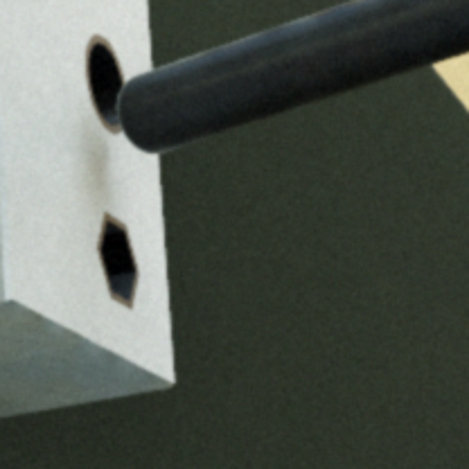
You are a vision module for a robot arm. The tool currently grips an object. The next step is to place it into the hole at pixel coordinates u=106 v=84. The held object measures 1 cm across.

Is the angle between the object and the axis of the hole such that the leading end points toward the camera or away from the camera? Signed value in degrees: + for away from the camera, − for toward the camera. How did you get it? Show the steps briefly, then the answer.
If it were straight, the object would be seen about 69° from end-on
It's seen about 60° from end-on
Its rear end leans 69 - 60 = 9° toward the camera, so its leading end points away from the camera
Final answer: 9

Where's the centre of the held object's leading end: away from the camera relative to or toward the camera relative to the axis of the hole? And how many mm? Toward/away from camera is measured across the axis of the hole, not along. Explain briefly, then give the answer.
Leading end at [130, 120], hole at [106, 84]
Gap along the axis ≈ 4.9 mm
Pushed straight in, it lands at [94, 128]
Its miss has a component of 21.3 px toward the camera
Scale that way ≈ 3.0 px/mm
Offset = 21.3 / 3.0 = 7.1 mm
Final answer: 7.1 mm toward
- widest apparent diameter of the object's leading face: 75 px
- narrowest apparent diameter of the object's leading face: 37 px
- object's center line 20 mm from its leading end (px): [268, 74]
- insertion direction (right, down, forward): [-0.91, 0.19, 0.36]
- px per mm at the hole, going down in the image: 8.0
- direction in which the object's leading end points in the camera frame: [-0.83, 0.27, 0.50]
